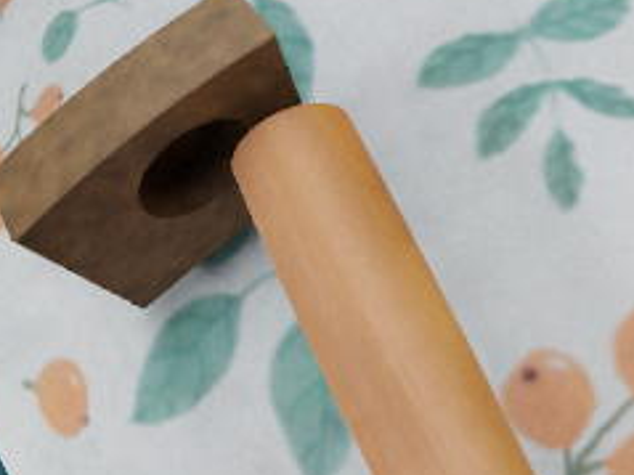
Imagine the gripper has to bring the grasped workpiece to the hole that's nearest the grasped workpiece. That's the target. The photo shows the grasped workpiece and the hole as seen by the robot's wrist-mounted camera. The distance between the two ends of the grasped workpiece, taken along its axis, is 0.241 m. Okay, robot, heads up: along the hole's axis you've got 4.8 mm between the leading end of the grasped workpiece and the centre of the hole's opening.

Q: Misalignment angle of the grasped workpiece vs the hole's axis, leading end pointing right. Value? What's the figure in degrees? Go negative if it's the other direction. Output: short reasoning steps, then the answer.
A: Leading end at [290, 141]
50 mm back along its center line: [389, 346]
If it were straight, that would be at [428, 321]
The difference has a component of 45.8 px left
At about 5.36 px/mm, that's 45.8 / 5.36 = 8.5 mm
Its rear end leans asin(8.5 / 50) = 10° that way, so its leading end points right
So: 10
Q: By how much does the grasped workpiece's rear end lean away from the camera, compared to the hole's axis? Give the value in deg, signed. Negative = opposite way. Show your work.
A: If it were straight, the grasped workpiece would be seen about 56° from end-on
It's seen about 58° from end-on
Its rear end leans 58 - 56 = 2° farther from the camera, so its leading end points closer to the camera
So: 2
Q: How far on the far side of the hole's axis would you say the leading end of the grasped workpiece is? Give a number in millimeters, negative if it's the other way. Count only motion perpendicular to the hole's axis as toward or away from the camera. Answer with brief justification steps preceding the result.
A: Leading end at [290, 141], hole at [198, 170]
Gap along the axis ≈ 4.8 mm
Pushed straight in, it lands at [279, 127]
Its miss has a component of 13.4 px farther from the camera
Scale that way ≈ 2.66 px/mm
Offset = 13.4 / 2.66 = 5.0 mm
So: 5.0
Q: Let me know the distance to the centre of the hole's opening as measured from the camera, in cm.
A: 13.4 cm
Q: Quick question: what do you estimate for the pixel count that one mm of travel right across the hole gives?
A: 4.9
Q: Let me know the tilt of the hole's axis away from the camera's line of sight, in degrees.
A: 54
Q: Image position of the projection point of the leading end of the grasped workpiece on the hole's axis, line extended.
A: [208, 184]
